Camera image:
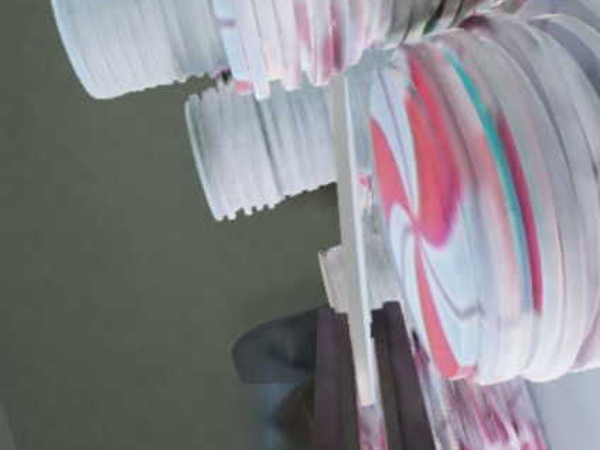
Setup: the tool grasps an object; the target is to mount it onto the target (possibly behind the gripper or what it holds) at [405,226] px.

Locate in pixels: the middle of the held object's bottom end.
x=360, y=240

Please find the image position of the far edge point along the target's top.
x=382, y=232

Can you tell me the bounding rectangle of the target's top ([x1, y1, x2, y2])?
[364, 67, 461, 380]

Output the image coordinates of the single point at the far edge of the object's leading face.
x=363, y=242

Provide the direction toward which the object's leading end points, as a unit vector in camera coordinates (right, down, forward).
[0.99, -0.09, -0.13]

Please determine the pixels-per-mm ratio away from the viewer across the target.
0.6

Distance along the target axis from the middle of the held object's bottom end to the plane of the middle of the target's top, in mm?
15.9 mm

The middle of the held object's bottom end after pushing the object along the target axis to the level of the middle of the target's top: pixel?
x=411, y=228

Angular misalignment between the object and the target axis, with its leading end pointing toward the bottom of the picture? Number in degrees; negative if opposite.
9

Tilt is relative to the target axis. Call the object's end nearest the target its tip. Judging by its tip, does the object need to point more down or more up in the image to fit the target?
up

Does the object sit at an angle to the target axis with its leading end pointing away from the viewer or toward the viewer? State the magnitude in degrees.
8° toward

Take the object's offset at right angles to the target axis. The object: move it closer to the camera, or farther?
Farther

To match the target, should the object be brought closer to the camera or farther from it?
Farther
